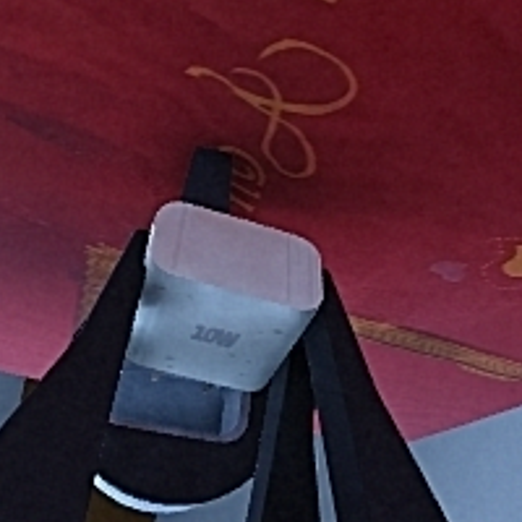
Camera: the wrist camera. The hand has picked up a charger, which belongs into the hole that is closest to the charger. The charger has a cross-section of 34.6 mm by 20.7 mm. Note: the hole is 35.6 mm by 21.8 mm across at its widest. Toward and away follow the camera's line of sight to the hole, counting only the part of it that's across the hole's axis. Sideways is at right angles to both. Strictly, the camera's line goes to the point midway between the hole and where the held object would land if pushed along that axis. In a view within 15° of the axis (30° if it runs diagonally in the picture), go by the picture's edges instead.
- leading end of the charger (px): (180, 378)
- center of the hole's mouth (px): (175, 388)
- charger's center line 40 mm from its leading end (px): (231, 272)
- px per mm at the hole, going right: 3.8
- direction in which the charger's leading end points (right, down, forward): [-0.30, 0.59, 0.75]

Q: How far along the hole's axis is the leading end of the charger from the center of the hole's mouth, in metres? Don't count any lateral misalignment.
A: Can't tell exactly at this size: about 0.0060 to 0.0230 m. A closer look would settle it.
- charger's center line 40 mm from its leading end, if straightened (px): (206, 320)
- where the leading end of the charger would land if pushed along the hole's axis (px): (175, 388)

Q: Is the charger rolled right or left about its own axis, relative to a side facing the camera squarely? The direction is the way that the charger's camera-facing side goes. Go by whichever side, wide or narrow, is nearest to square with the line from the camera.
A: right

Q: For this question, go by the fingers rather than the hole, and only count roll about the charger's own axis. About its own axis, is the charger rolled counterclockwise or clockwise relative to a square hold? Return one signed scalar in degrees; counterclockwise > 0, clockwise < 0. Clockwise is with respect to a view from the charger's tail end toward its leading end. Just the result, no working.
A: -1

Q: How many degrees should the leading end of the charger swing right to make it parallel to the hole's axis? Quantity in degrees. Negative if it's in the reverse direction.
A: 1

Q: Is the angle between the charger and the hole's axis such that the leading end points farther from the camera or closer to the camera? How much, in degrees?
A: closer, 18°

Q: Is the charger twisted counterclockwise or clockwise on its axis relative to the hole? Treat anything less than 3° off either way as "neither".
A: neither
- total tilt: 18°
